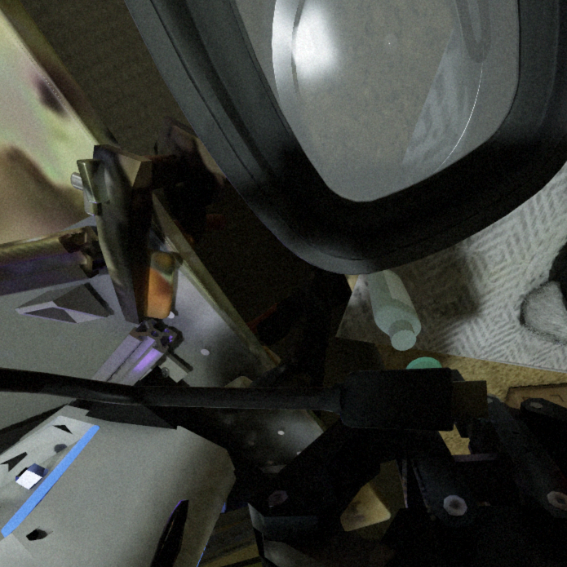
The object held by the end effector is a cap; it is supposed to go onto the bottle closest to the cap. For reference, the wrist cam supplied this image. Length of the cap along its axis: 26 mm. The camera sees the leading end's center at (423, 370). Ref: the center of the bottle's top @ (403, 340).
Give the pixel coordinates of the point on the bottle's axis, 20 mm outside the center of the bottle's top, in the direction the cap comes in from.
(409, 358)
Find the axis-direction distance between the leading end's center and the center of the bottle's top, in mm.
32.3
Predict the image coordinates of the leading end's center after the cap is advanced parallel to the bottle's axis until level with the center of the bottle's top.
(412, 340)
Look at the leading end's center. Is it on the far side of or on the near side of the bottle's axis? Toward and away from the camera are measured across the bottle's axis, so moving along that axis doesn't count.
Far side
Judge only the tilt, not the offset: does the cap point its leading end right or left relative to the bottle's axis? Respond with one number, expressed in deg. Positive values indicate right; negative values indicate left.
3
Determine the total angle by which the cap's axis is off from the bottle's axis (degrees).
3
